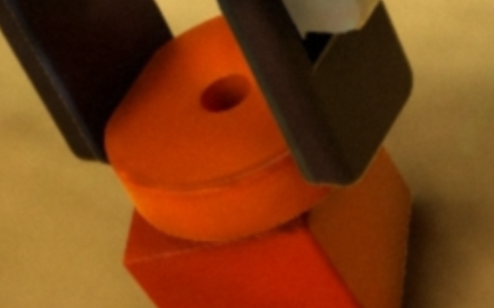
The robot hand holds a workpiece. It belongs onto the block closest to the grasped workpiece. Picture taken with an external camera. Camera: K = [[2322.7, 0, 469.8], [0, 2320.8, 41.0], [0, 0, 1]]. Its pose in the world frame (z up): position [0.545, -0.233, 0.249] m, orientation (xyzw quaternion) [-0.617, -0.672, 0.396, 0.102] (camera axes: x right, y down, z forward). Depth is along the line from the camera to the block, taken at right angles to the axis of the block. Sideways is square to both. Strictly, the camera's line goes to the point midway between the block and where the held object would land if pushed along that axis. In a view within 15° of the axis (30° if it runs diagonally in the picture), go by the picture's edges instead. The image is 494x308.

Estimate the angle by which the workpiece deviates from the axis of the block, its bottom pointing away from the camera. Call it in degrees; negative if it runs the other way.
-3

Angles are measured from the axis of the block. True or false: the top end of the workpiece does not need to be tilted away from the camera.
True

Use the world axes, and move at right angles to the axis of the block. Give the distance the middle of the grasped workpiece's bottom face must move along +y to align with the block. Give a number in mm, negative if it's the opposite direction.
-5.4

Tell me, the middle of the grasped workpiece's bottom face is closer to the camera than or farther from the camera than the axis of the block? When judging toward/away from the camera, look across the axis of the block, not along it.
Closer

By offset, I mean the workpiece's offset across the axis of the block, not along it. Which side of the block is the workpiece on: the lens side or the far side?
the lens side

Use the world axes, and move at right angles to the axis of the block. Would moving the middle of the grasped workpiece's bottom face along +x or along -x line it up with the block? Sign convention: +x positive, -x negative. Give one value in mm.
+0.1

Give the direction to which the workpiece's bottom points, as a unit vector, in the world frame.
[0.08, -0.02, -1.00]

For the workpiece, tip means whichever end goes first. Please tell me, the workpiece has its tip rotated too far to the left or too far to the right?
Too far to the left.

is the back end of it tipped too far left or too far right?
right

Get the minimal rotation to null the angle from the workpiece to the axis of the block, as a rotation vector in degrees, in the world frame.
[1, 5, 0]

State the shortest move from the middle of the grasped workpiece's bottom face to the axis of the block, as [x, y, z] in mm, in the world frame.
[0.1, -5.4, 0.0]
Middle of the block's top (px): (226, 154)
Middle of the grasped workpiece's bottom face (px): (254, 144)
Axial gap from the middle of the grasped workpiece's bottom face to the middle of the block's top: 1.8 mm
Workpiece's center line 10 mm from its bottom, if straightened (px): (224, 98)
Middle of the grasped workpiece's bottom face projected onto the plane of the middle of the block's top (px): (260, 152)
